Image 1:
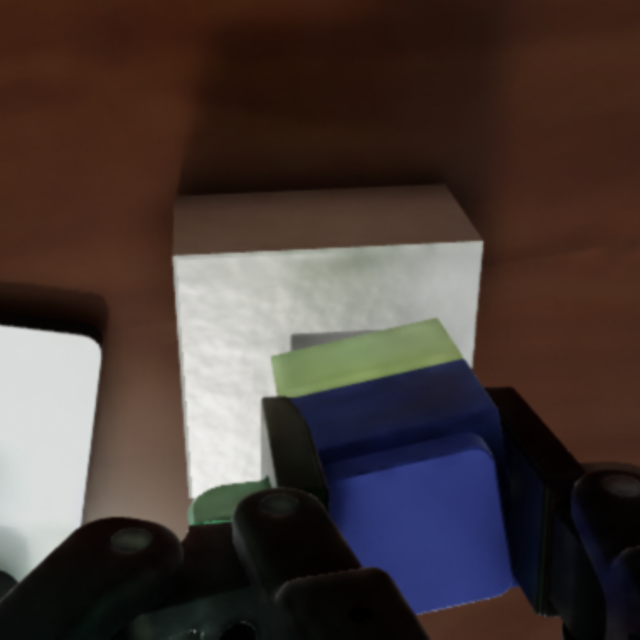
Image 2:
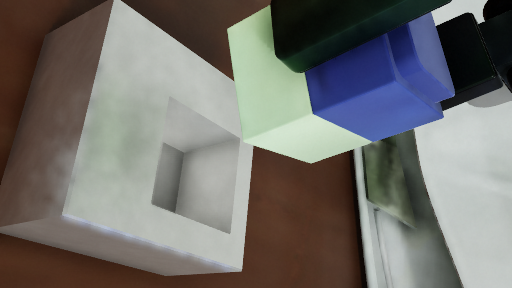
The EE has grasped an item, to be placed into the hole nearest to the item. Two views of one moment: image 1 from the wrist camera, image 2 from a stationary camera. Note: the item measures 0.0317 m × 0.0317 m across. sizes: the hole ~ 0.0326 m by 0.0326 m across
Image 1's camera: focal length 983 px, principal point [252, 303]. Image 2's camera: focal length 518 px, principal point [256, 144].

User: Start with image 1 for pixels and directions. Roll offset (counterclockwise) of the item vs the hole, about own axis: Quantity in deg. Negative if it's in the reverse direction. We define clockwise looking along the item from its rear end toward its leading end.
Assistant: +11

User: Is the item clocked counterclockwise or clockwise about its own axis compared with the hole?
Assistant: Counterclockwise

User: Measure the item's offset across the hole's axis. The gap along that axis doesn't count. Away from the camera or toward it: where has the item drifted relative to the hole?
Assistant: Toward it

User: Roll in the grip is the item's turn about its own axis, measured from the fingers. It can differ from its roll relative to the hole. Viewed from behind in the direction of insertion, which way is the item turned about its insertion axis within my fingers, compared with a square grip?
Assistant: Anticlockwise

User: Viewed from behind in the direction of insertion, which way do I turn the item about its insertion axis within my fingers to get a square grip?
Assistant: Clockwise

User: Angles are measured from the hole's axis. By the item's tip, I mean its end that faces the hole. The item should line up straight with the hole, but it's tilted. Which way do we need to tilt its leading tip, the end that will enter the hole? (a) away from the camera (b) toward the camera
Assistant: b

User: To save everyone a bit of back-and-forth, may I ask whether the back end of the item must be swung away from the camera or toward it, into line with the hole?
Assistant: Away
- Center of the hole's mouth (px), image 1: [364, 395]
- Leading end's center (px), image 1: [369, 411]
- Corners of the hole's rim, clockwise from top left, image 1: [290, 334], [442, 326], [433, 451], [291, 459]
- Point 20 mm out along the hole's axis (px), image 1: [380, 447]
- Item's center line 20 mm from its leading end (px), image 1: [388, 462]
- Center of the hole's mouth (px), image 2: [200, 167]
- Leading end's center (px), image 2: [270, 99]
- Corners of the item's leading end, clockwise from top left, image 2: [226, 28], [292, 66], [310, 164], [242, 142]
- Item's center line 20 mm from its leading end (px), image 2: [334, 71]
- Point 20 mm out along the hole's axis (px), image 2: [253, 155]
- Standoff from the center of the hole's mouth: 27 mm
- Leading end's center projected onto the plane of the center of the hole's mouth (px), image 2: [198, 121]
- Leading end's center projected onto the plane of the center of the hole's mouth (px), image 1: [348, 341]

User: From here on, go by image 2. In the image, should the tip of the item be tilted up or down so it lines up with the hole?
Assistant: up

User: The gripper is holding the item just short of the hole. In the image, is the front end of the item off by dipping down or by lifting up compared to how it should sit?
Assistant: down

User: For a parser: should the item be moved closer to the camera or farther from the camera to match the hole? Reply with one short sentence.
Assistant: It should be moved closer to the camera.

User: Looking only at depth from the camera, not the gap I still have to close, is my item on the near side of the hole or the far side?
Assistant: It's on the far side.
